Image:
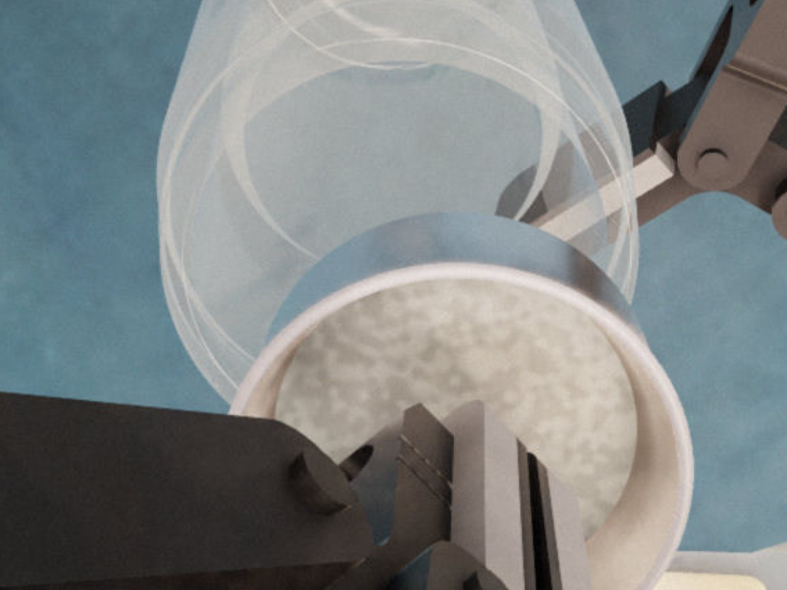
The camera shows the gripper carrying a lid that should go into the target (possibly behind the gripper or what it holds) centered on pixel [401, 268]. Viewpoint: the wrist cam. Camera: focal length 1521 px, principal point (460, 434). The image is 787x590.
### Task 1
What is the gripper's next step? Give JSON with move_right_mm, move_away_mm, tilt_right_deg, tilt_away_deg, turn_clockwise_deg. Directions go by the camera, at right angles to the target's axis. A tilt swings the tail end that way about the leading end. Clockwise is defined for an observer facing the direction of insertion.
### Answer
{"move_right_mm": -4.9, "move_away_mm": -8.6, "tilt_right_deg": 3, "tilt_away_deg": 4, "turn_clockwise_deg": 0}

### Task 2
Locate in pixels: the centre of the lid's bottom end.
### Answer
(455, 401)

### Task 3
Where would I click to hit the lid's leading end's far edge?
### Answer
(471, 569)

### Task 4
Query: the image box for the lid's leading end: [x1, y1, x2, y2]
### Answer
[256, 210, 653, 570]

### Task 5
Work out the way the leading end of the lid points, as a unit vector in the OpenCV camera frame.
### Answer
[-0.01, -0.45, 0.89]

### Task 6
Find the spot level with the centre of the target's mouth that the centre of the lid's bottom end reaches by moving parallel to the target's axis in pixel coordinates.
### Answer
(445, 324)
